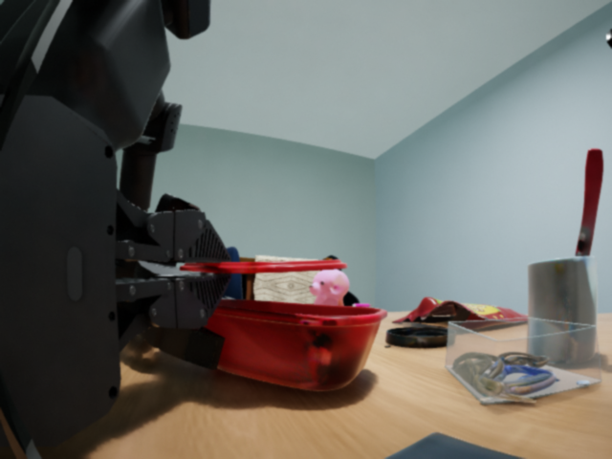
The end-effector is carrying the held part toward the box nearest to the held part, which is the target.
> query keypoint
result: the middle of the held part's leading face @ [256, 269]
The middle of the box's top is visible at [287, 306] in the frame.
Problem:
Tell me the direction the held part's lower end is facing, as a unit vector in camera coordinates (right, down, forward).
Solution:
[0.03, 0.99, -0.11]
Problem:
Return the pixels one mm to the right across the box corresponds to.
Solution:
1.2
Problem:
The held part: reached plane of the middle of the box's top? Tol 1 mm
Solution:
no
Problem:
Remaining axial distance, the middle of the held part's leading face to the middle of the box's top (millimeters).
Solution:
29.9 mm
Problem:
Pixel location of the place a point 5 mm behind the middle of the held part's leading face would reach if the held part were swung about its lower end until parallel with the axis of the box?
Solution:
[256, 264]
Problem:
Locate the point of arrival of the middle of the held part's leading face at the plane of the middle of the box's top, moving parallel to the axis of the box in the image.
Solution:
[254, 304]
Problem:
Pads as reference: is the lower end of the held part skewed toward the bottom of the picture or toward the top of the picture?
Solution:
down
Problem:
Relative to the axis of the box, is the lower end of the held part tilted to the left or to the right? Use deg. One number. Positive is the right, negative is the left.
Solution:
5
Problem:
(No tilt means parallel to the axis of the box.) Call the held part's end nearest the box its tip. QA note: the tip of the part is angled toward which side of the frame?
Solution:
Right
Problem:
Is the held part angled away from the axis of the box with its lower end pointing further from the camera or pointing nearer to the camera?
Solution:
further
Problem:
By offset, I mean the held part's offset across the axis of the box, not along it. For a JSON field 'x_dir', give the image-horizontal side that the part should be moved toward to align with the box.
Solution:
right
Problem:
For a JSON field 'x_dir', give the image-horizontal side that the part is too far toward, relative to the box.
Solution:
left
